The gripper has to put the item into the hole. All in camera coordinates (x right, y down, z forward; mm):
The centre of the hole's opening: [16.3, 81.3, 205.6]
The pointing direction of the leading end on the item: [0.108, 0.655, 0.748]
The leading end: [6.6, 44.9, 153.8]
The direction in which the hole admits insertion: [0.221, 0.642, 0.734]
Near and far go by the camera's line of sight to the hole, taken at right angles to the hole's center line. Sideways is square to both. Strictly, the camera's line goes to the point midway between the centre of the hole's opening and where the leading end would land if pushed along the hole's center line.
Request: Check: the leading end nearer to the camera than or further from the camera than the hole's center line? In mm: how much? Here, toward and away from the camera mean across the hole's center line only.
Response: 7.9 mm nearer

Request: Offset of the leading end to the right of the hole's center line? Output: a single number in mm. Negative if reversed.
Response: 1.7

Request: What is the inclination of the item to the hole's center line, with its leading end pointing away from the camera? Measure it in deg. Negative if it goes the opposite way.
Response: 2

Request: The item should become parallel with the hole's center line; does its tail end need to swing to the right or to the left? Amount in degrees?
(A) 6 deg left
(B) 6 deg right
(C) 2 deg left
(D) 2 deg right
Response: A
